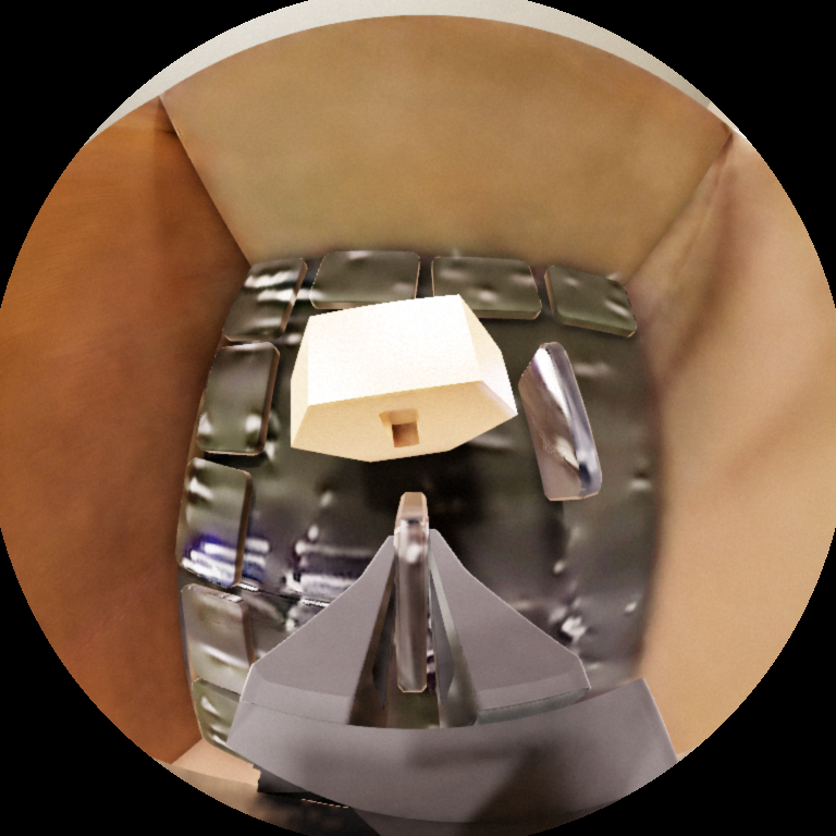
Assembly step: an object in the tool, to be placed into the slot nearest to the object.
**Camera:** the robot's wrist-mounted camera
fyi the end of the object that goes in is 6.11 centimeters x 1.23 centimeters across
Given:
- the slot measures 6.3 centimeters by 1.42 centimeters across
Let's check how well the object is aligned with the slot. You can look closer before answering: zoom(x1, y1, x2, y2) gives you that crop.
zoom(250, 356, 730, 836)
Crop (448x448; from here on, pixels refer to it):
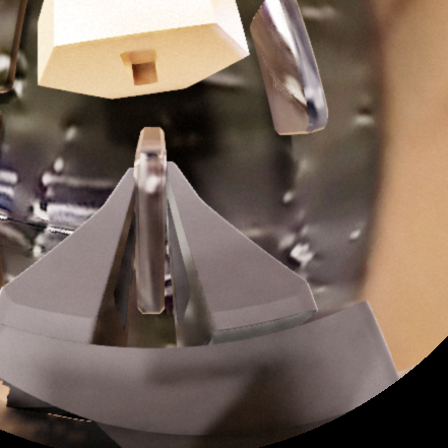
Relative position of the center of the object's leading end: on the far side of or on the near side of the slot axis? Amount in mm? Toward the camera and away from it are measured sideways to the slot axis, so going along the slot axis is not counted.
0 mm
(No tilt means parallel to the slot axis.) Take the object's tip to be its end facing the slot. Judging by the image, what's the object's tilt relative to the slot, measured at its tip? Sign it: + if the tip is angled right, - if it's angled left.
8°
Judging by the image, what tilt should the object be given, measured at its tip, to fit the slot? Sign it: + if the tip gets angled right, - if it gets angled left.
-8°
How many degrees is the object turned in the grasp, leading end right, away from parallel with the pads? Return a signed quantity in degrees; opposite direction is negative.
0
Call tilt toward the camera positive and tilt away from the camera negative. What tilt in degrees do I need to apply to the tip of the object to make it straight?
-14°
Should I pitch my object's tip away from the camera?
Yes.
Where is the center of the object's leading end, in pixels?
(151, 135)
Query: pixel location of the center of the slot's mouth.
(143, 71)
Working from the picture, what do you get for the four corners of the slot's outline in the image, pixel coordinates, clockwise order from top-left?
(118, 52), (157, 47), (158, 82), (134, 86)
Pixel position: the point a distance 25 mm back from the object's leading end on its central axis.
(151, 186)
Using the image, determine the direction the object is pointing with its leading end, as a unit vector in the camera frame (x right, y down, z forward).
[0.00, -1.00, 0.05]
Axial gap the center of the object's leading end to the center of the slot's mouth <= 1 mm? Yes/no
No
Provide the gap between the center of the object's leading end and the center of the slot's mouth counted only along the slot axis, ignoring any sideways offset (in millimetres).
31 mm
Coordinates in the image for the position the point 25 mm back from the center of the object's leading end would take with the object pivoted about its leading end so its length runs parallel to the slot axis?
(159, 189)
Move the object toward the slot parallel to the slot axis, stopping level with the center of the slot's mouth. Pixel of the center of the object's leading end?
(142, 71)
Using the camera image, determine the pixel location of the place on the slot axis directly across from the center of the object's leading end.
(152, 135)
